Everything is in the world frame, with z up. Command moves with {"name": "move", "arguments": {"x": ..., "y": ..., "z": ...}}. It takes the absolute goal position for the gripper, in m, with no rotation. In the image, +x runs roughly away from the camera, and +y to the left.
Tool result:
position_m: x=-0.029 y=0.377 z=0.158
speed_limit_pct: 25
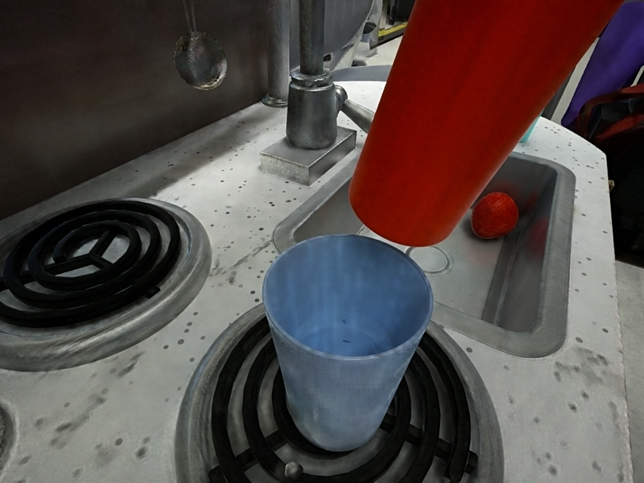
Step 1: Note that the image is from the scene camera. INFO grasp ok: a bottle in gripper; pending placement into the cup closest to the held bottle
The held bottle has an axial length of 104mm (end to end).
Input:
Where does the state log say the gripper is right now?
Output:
x=-0.029 y=0.377 z=0.158
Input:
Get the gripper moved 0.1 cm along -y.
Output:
{"name": "move", "arguments": {"x": -0.029, "y": 0.376, "z": 0.158}}
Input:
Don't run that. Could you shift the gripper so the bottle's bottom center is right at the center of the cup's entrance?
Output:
{"name": "move", "arguments": {"x": -0.050, "y": 0.392, "z": 0.144}}
